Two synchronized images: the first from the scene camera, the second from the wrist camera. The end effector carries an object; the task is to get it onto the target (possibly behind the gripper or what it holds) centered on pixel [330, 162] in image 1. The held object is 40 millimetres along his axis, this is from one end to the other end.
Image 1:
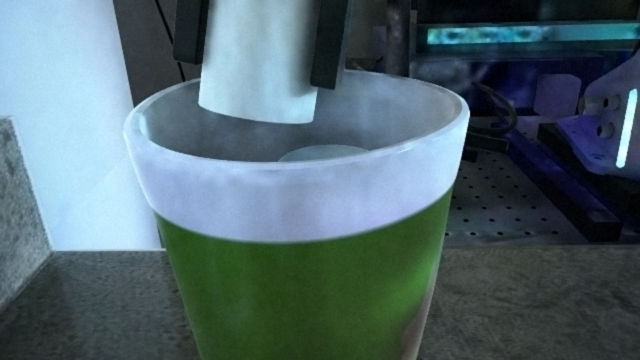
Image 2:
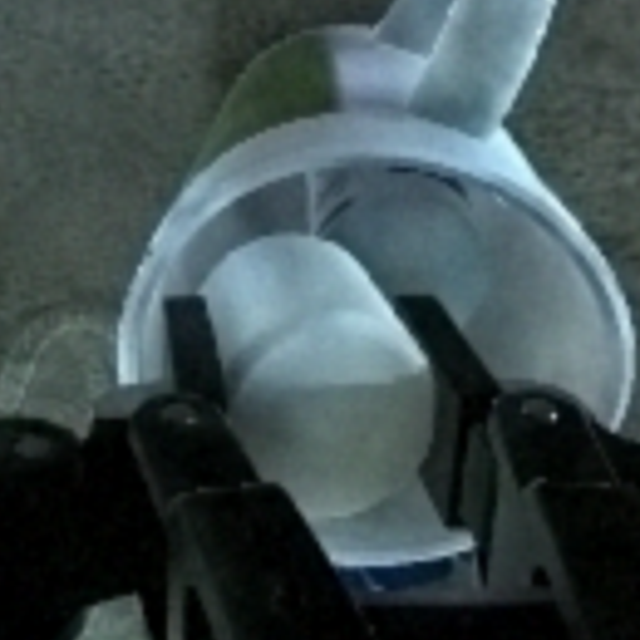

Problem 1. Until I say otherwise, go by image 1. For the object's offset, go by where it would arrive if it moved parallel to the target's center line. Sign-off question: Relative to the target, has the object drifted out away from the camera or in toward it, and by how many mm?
Out away from the camera, 3.4 mm
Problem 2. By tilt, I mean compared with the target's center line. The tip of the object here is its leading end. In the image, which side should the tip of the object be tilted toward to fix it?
Right
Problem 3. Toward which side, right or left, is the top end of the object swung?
right
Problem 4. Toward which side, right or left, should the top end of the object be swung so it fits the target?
left
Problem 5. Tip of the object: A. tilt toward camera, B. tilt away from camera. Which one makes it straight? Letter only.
B
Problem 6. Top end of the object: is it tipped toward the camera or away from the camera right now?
away
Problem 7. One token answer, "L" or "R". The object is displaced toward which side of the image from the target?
L
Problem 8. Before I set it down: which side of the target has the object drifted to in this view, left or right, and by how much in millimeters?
Left, 21.9 millimeters
